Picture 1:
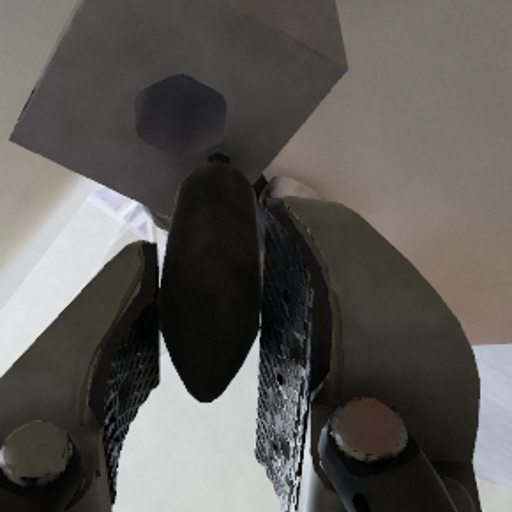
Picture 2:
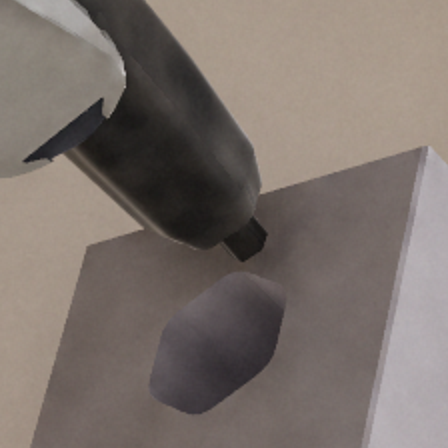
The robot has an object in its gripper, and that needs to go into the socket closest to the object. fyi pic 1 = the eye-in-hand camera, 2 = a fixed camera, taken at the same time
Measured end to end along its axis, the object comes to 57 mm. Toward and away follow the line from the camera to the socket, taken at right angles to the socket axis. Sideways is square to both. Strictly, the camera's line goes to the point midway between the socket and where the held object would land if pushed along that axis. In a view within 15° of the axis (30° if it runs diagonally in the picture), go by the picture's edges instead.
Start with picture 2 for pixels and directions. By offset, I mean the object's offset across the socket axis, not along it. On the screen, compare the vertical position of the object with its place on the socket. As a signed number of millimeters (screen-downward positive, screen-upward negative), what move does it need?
+11.4 mm
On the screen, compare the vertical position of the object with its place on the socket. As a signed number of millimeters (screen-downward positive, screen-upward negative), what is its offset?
-11.4 mm
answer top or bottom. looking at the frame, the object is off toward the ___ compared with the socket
top
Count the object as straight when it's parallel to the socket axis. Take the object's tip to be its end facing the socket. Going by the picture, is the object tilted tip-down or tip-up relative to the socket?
tip-down
